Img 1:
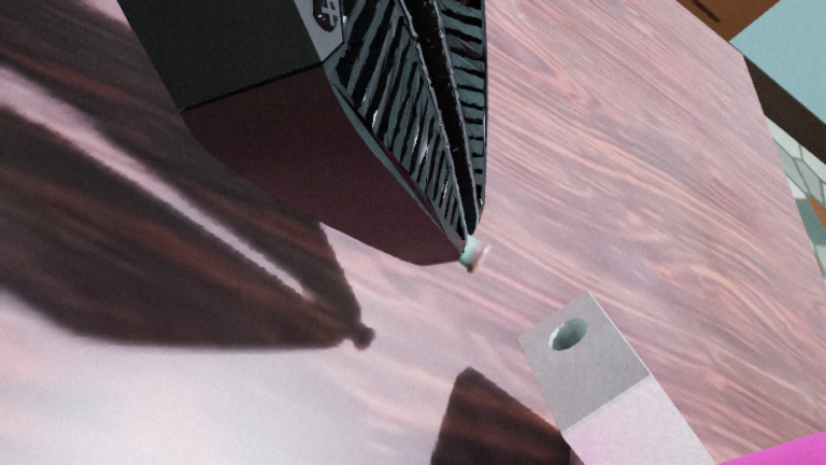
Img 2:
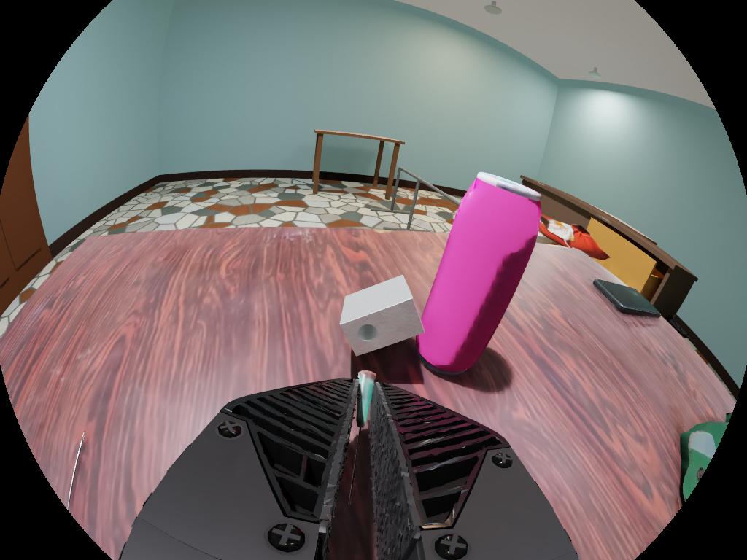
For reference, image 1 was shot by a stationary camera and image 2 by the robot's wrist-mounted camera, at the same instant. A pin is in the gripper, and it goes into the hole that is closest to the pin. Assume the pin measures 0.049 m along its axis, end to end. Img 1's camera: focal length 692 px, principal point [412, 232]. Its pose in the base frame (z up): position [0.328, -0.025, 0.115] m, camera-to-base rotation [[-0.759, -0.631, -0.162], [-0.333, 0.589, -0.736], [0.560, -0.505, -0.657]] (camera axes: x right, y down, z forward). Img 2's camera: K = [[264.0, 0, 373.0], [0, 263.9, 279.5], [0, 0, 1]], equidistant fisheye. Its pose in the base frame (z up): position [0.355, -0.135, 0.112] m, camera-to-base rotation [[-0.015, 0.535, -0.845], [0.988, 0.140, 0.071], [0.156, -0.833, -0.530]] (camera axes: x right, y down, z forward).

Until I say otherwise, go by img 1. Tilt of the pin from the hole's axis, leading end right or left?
right
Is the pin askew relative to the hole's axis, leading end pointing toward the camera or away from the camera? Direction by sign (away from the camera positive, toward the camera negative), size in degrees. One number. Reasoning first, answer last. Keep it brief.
If it were straight, the pin would be seen about 66° from end-on
It's seen about 84° from end-on
Its tail end leans 84 - 66 = 18° away from the camera, so its leading end points toward the camera
Answer: -18
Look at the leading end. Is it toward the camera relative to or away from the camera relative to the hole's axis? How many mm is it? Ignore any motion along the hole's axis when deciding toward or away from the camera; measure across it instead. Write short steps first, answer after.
Img 1: leading end at [481, 260], hole at [568, 334]
Img 2: leading end at [367, 374], hole at [367, 333]
Let g be the gap along the axis, d the offset away from img 1's camera, and s the offset to the right in img 1
s ≈ -4.7 mm
In img 1 it looks 20.8 mm out along the axis: 0.84 g + 0.54 d + 0.01 s = 20.8
In img 2 it looks -0.4 mm across the axis (right is positive): -0.9 d - 0.43 s = -0.4
Solving: g = 23.1 mm, d = 2.7 mm
Answer: away, 2.7 mm
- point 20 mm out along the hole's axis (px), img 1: [513, 262]
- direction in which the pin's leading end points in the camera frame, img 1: [0.83, 0.55, -0.01]
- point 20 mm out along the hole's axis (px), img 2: [368, 358]
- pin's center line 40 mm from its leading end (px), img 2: [353, 479]
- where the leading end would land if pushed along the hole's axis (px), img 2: [367, 343]
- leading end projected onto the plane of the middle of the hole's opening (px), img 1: [545, 342]
